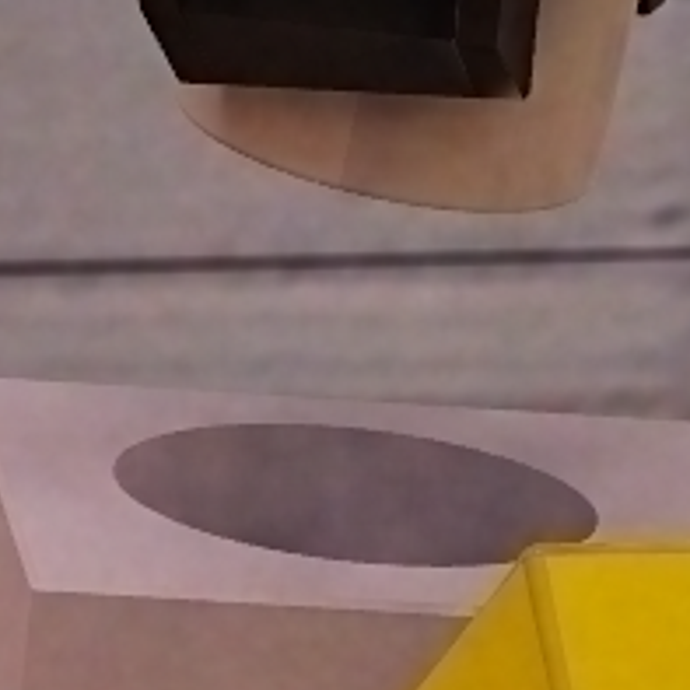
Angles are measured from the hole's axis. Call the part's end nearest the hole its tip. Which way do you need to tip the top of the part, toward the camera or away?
away

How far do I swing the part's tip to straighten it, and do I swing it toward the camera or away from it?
3°, toward the camera

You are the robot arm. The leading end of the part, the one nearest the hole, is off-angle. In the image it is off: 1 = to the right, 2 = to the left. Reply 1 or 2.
2

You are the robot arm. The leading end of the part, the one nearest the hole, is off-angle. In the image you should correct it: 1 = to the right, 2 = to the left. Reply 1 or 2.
1

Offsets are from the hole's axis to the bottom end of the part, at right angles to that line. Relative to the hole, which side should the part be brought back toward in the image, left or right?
Right

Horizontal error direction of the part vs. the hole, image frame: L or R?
L
